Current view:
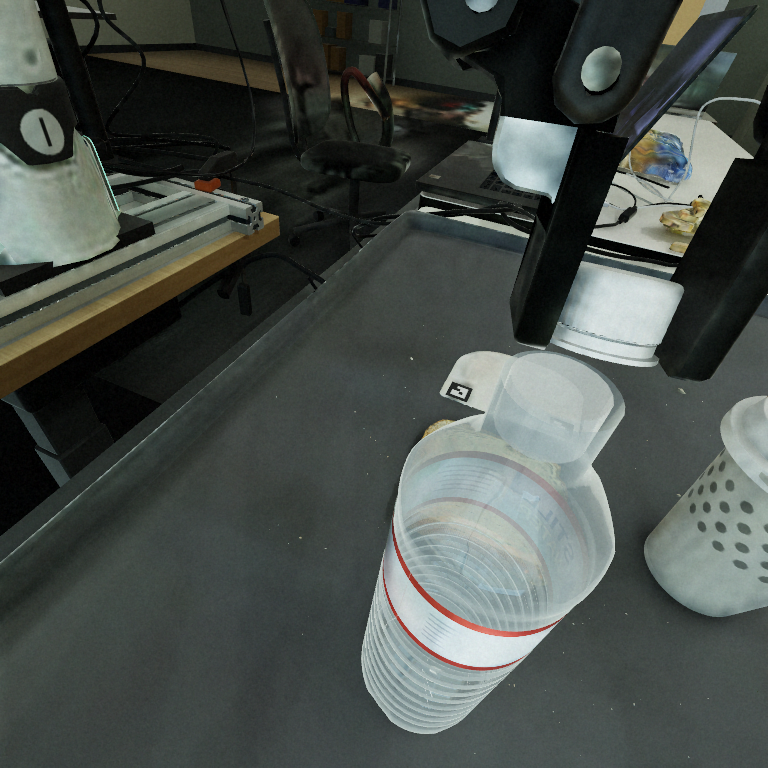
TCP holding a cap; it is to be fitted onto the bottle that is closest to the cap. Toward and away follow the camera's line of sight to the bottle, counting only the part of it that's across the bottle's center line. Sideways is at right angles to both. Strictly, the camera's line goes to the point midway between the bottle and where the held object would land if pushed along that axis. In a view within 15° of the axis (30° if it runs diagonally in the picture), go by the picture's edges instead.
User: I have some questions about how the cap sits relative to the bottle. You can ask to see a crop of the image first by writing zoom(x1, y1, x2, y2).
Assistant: zoom(430, 190, 710, 470)
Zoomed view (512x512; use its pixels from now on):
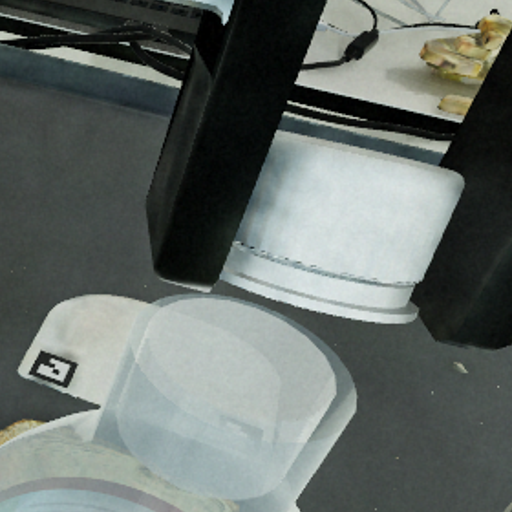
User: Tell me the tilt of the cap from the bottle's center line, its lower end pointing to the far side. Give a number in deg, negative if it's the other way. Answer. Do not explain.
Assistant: -18.6
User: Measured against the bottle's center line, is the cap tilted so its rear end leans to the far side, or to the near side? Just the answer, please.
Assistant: Far side
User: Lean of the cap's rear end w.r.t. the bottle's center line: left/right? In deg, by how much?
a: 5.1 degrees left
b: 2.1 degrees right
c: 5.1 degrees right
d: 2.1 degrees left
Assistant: a
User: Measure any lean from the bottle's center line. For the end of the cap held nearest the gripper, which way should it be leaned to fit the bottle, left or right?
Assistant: right
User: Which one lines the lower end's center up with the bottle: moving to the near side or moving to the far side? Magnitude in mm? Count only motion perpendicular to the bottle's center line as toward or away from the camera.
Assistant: 9.5 mm to the near side
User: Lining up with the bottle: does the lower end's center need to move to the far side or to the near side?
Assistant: Near side
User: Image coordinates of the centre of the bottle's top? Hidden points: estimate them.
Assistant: [239, 353]
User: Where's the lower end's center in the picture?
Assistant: [289, 283]
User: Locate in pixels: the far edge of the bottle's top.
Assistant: [262, 309]
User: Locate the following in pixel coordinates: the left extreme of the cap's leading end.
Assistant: [178, 250]
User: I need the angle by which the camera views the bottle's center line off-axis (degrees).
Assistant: 55.3
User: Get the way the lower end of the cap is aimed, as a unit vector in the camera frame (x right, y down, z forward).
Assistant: [-0.19, 0.91, 0.38]
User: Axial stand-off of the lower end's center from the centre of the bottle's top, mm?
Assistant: 5.6 mm
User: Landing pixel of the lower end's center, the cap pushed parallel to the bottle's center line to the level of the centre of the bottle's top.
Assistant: [271, 319]
